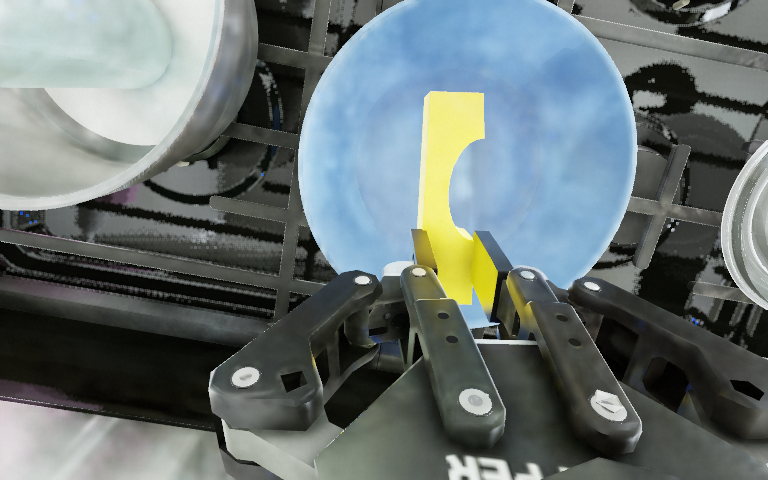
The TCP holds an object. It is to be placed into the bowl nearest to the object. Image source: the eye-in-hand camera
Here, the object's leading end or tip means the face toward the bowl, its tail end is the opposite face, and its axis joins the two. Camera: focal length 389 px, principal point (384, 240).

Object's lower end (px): (443, 197)
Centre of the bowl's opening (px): (466, 173)
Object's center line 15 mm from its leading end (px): (448, 201)
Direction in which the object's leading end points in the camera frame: [0.00, -0.24, 0.97]
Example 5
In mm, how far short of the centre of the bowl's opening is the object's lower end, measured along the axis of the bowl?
Unclear from nearly end-on: about 6 to 27 mm. A side view would settle it.
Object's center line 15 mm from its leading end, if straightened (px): (448, 201)
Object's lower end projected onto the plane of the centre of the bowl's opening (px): (440, 194)
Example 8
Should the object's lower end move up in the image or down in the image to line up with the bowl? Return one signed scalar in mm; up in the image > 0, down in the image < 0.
10.4
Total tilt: 0 degrees
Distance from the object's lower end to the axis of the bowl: 16.2 mm
